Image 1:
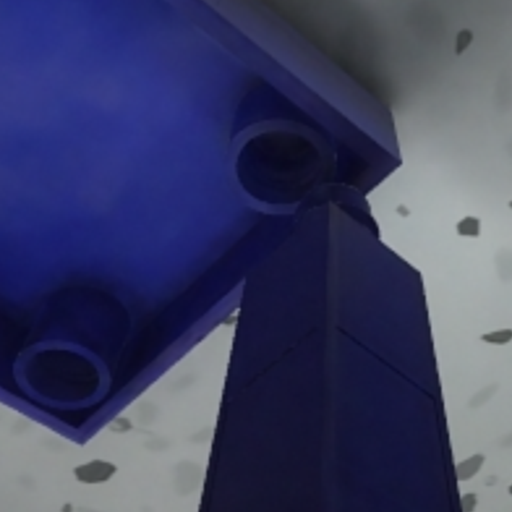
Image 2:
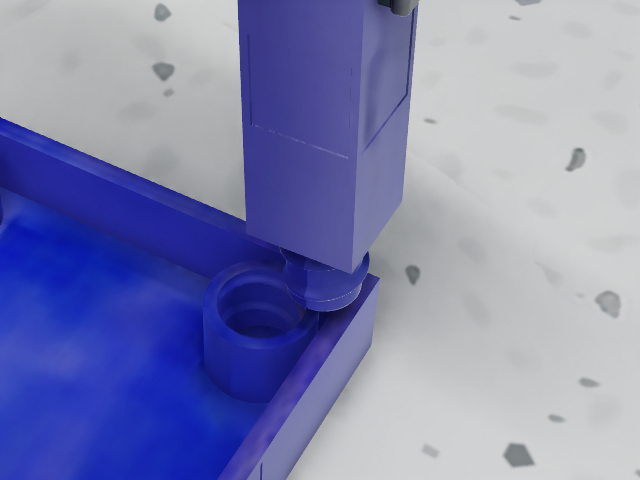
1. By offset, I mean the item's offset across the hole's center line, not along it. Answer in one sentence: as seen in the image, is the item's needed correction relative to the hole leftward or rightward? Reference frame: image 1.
Its needed correction is leftward.
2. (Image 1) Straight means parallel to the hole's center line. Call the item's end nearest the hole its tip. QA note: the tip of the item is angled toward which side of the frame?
Right
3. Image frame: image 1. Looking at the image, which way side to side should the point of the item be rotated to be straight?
Left
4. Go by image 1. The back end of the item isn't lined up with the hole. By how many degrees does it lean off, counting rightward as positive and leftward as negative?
-2°
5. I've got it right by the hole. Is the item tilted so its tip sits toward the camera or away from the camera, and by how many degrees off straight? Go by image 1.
Tip away from the camera, 2°
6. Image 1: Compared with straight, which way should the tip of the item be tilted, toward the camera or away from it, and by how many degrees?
Toward the camera, 2°
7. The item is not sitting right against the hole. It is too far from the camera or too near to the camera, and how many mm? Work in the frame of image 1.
Too far from the camera, by 6 mm.
